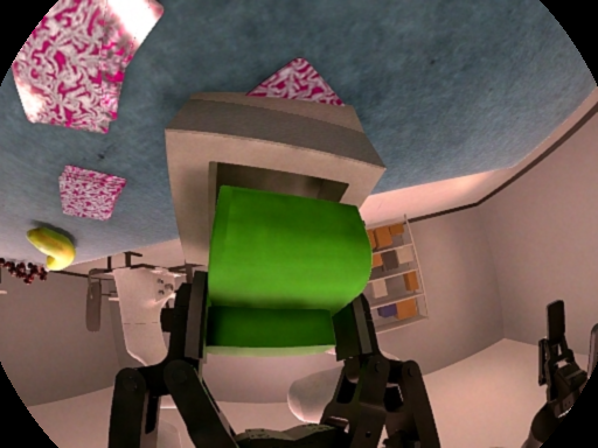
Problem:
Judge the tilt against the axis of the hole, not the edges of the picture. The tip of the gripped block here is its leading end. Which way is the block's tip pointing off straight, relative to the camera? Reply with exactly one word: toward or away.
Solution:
away
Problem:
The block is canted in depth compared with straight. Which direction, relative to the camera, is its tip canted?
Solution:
Away from the camera
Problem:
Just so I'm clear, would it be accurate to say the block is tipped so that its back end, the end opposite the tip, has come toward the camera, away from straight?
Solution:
Yes
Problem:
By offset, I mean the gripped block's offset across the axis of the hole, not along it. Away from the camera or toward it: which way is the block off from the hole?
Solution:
away
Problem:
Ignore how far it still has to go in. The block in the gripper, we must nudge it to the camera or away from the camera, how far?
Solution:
To the camera, 3.7 mm.
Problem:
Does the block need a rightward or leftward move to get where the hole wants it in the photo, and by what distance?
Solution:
Leftward, 4.4 mm
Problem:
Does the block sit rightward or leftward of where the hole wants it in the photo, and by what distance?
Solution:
Rightward, 4.4 mm
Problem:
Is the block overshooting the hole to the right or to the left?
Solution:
right
